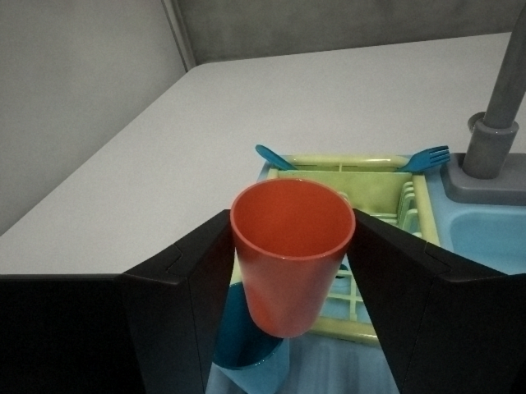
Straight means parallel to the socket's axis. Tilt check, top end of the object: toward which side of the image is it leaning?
Right

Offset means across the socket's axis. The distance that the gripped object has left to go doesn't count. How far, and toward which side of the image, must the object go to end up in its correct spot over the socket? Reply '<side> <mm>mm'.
left 19.3mm

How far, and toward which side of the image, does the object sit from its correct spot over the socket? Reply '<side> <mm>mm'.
right 19.3mm

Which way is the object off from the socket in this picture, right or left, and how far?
Right, 19.3 mm
